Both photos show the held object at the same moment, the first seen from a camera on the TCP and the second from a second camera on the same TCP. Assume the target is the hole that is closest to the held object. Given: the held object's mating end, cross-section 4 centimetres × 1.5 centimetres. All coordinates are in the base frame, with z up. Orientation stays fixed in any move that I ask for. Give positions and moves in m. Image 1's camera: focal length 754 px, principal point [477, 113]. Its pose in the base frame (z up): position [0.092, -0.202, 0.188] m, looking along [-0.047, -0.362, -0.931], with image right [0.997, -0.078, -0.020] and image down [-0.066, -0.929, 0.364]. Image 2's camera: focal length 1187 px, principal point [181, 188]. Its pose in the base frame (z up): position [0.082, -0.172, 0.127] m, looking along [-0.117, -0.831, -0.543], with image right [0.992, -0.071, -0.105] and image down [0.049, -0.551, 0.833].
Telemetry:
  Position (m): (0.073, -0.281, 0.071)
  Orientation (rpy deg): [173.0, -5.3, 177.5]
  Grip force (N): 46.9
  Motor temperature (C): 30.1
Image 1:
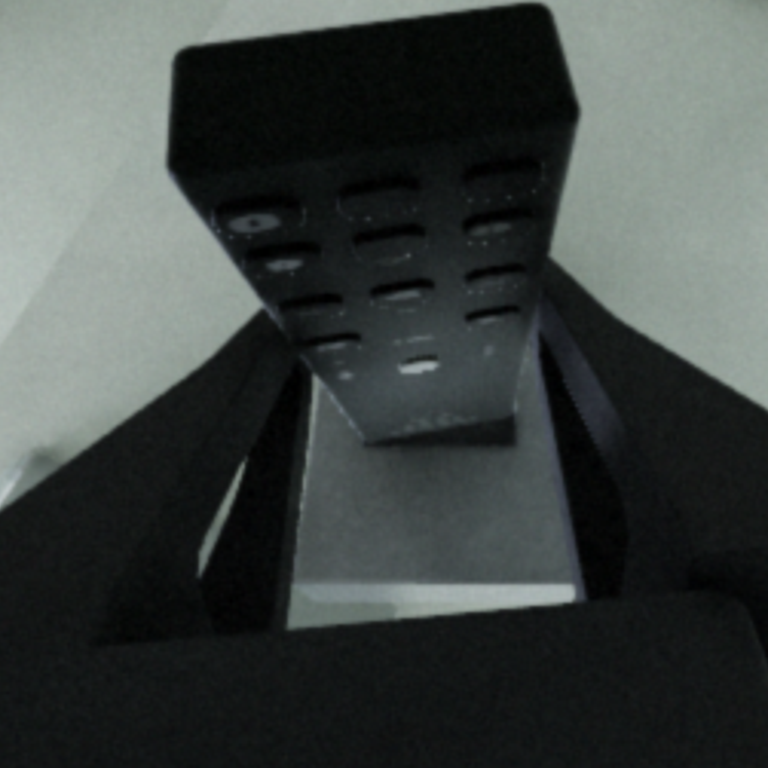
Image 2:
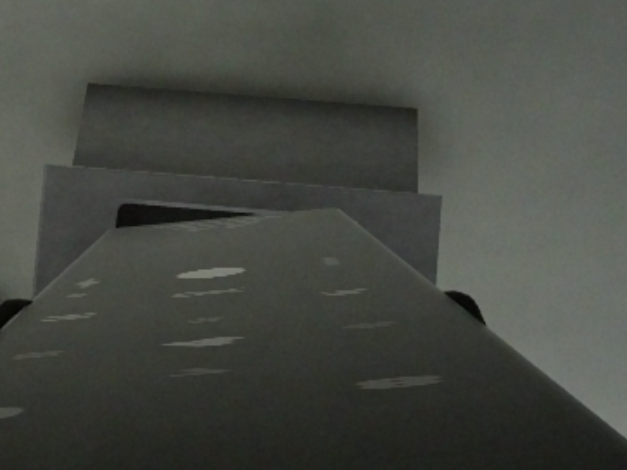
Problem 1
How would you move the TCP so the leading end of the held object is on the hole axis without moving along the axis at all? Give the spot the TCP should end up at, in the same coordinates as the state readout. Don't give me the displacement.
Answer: (0.073, -0.281, 0.071)
